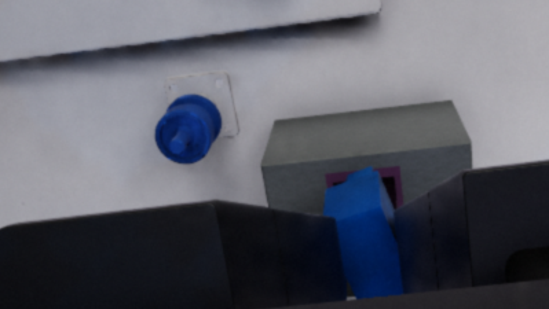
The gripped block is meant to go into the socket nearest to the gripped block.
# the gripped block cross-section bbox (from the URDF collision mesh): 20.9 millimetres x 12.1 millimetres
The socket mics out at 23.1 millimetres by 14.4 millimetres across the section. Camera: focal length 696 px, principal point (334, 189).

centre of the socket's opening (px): (368, 223)
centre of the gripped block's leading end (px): (368, 202)
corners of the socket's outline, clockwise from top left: (332, 182), (394, 176), (403, 263), (344, 269)
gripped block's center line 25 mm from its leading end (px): (370, 257)
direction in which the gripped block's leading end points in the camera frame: [0.03, -0.41, 0.91]
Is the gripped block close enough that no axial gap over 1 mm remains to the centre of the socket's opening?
no
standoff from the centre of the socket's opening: 2.9 mm
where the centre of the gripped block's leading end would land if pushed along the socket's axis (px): (368, 197)
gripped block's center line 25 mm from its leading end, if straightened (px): (371, 256)
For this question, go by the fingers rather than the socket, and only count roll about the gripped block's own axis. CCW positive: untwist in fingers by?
-14°
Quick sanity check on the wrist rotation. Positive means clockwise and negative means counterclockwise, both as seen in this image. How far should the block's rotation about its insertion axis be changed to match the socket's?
15°
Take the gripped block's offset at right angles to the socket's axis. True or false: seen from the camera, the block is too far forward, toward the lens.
True
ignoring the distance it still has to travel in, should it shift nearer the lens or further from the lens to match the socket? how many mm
further from the lens, 6.9 mm
